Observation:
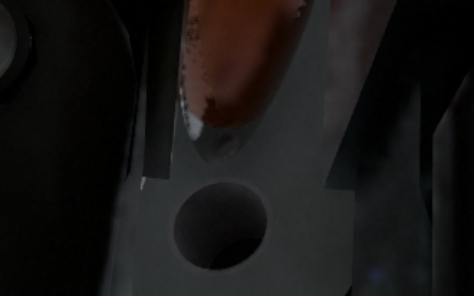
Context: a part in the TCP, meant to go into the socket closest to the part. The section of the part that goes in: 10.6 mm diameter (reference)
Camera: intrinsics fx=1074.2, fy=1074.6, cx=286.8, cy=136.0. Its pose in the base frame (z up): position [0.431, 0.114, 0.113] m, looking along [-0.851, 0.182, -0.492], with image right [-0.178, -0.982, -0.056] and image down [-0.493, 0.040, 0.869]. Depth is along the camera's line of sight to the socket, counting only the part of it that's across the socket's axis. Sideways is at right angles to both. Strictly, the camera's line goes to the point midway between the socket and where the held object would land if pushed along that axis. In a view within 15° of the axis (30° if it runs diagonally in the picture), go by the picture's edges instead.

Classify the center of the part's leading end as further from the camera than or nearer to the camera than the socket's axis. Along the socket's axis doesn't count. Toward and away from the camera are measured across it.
Further
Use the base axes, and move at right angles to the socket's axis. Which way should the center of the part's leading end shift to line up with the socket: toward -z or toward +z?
+z
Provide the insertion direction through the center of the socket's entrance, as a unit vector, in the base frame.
[-1.00, 0.00, 0.00]
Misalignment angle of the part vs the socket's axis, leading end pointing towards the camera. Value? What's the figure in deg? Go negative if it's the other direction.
-11
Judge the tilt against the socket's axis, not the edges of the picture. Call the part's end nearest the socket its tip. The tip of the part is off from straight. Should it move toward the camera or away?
toward
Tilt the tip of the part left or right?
Right
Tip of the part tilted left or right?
Left
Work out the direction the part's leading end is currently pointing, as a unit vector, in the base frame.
[-0.95, 0.32, -0.02]
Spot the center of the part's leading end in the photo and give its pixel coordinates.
(214, 151)
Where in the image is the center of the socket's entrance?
(220, 225)
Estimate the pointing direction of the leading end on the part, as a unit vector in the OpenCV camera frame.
[-0.15, 0.46, 0.88]
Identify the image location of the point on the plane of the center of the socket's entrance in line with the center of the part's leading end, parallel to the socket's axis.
(231, 184)
